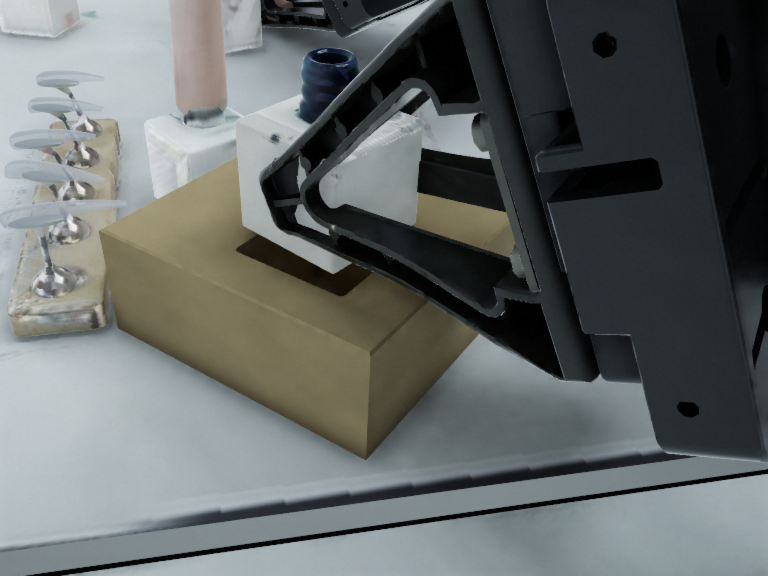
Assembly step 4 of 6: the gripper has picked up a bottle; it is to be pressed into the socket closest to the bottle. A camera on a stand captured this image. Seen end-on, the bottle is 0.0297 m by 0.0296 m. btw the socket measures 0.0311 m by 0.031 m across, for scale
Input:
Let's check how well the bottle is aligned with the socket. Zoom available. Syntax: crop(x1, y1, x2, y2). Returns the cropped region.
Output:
crop(130, 0, 530, 400)
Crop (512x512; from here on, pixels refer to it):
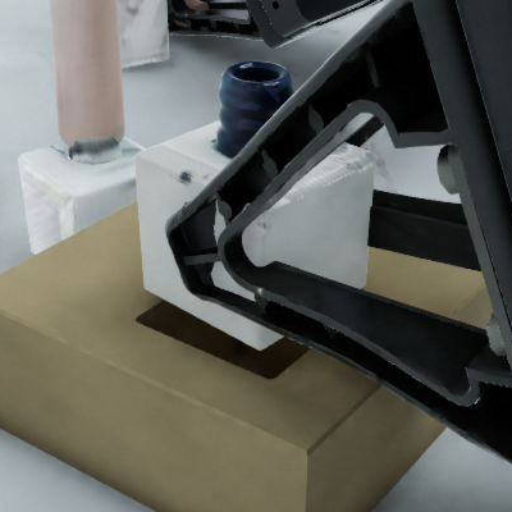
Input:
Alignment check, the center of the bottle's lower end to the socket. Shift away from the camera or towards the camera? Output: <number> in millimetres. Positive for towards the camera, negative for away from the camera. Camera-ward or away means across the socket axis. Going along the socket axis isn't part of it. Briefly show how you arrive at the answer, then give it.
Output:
Lower end at (256, 289), socket at (252, 310)
Gap along the axis ≈ 3.1 mm
Pushed straight in, it lands at (256, 303)
Its miss has a component of 7.0 px away from the camera
Scale that way ≈ 2.9 px/mm
Offset = 7.0 / 2.9 = 2.4 mm
So: +2.4
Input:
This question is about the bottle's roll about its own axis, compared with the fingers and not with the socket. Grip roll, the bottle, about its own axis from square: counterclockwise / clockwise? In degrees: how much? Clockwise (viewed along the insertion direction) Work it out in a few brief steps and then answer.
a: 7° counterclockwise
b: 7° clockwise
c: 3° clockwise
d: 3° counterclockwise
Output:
Across its lower end, its midline runs from (199, 261) to (317, 320)
Square in the fingers, that would run from (193, 265) to (323, 315)
So it's rolled about 7° clockwise
So: b
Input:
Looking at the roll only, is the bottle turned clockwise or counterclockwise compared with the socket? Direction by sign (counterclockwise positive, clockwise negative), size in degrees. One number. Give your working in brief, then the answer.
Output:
Across its lower end, its midline runs from (199, 261) to (317, 320)
Matched to the socket, that would run from (193, 265) to (322, 316)
So it's rolled about 7° clockwise
So: -7
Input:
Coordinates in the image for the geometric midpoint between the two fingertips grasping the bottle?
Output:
(238, 222)
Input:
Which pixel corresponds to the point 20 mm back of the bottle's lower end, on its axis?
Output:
(256, 191)
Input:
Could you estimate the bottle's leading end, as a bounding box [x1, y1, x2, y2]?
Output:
[141, 234, 368, 356]
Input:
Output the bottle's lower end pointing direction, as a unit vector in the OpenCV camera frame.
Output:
[-0.04, 0.80, 0.59]
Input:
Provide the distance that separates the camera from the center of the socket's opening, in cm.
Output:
18.7 cm
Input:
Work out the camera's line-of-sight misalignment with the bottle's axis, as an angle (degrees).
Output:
58
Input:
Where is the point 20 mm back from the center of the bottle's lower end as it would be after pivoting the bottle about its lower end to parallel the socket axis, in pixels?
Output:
(256, 191)
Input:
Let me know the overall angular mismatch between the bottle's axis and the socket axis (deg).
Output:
0
